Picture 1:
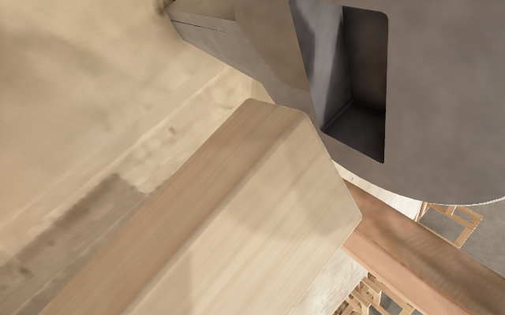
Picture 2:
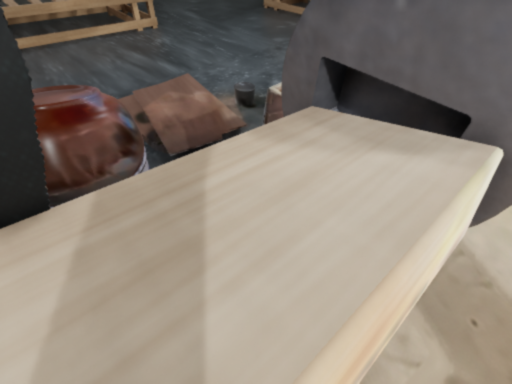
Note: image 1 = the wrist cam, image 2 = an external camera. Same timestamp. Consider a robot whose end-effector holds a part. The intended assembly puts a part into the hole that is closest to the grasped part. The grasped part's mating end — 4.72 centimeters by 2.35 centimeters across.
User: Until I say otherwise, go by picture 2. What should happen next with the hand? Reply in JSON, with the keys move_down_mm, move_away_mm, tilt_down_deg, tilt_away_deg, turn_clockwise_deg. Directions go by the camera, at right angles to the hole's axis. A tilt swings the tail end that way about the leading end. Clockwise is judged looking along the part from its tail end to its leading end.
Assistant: {"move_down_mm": -12.1, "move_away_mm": 6.8, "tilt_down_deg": 0, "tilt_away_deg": 4, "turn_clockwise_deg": 13}
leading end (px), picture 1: [310, 160]
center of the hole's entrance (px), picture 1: [342, 92]
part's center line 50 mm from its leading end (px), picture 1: [191, 298]
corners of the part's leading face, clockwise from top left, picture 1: [247, 94], [307, 109], [365, 217], [311, 188]
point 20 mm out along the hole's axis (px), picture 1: [291, 143]
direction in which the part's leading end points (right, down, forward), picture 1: [0.66, -0.73, 0.19]
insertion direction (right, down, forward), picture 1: [0.71, -0.68, 0.19]
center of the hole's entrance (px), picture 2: [370, 120]
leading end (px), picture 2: [379, 162]
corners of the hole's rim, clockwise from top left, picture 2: [321, 55], [474, 117], [423, 190], [308, 121]
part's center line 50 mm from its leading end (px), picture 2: [233, 265]
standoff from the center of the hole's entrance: 15.7 mm
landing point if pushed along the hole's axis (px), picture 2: [408, 142]
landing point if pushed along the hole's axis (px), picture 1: [344, 125]
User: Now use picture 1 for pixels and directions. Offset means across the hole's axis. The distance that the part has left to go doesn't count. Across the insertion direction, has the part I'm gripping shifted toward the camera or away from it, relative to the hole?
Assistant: It has shifted away from the camera.
